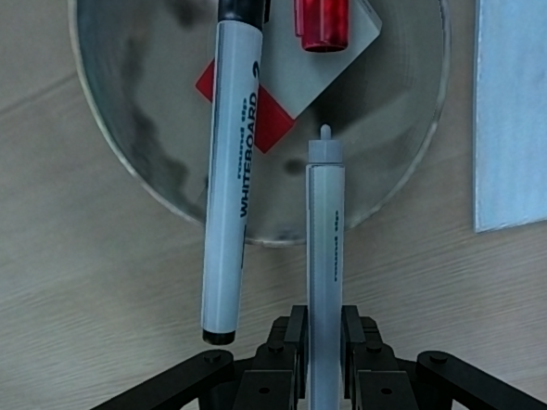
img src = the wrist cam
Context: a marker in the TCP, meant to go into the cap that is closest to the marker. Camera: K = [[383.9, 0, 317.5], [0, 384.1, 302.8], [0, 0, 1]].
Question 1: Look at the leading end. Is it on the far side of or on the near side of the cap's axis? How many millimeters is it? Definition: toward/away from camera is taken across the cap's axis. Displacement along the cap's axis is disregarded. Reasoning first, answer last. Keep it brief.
Leading end at (325, 124), cap at (324, 49)
Gap along the axis ≈ 21.7 mm
Pushed straight in, it lands at (325, 48)
Its miss has a component of 1.1 px to the near side
Scale that way ≈ 0.51 px/mm
Offset = 1.1 / 0.51 = 2.2 mm
Answer: 2.2 mm to the near side

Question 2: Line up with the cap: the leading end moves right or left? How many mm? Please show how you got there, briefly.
Leading end at (325, 124), cap at (324, 49)
Gap along the axis ≈ 21.7 mm
Pushed straight in, it lands at (325, 48)
Its miss has a component of 0.3 px right
Scale that way ≈ 3.16 px/mm
Offset = 0.3 / 3.16 = 0.1 mm
Answer: 0.1 mm left

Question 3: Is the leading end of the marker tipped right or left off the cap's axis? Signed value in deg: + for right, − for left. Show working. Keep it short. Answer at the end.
Leading end at (325, 124)
50 mm back along its center line: (324, 267)
If it were straight, that would be at (326, 264)
The difference has a component of 1.9 px left
At about 2.57 px/mm, that's 1.9 / 2.57 = 0.7 mm
Its tail end leans asin(0.7 / 50) = 1° that way, so its leading end points right
Answer: 1

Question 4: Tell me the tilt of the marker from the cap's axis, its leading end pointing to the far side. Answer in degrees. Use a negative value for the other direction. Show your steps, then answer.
If it were straight, the marker would be seen about 91° from end-on
It's seen about 86° from end-on
Its tail end leans 91 - 86 = 5° to the near side, so its leading end points to the far side
Answer: 5
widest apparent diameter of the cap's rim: 40 px
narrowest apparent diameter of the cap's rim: 6 px
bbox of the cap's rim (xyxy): [304, 46, 344, 52]
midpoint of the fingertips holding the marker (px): (324, 333)
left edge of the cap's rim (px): (304, 49)
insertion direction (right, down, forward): [-0.02, -0.90, -0.43]
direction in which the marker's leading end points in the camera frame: [0.00, -0.94, -0.35]
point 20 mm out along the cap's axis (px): (325, 118)
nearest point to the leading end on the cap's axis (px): (325, 124)
